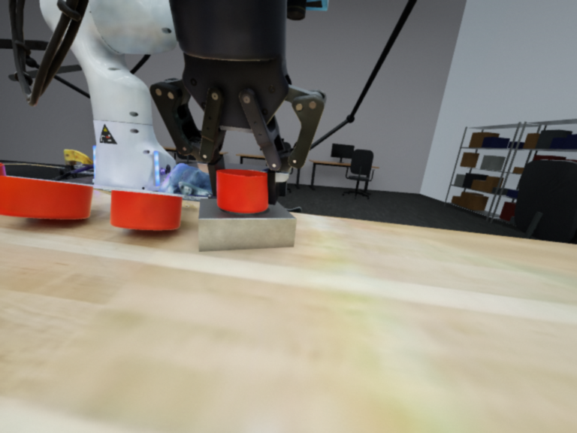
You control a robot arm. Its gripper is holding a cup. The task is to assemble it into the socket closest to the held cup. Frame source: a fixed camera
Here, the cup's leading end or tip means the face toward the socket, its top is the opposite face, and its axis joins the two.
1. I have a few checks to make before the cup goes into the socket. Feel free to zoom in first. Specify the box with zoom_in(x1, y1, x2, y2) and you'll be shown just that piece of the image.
zoom_in(180, 150, 280, 250)
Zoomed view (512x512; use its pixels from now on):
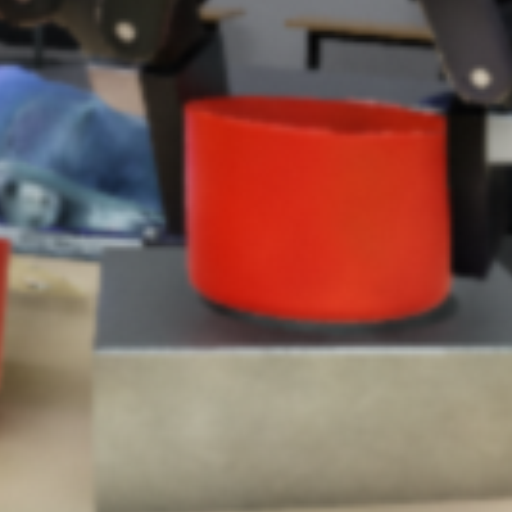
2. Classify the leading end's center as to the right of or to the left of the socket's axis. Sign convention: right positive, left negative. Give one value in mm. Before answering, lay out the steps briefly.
Leading end at (321, 291), socket at (331, 296)
Gap along the axis ≈ 3.5 mm
Pushed straight in, it lands at (320, 308)
Its miss has a component of 10.4 px left
Scale that way ≈ 5.01 px/mm
Offset = 10.4 / 5.01 = 2.1 mm
=> -2.1
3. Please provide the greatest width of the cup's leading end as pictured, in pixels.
255 px
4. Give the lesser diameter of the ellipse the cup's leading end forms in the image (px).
61 px
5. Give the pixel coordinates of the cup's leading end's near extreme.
(319, 325)
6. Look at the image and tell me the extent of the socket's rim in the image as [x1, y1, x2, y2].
[198, 266, 459, 333]
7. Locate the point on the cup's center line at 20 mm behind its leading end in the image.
(326, 191)
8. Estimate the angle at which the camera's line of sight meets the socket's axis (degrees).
75°
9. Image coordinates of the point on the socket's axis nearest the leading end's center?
(332, 280)
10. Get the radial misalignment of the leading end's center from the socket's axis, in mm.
9.8 mm
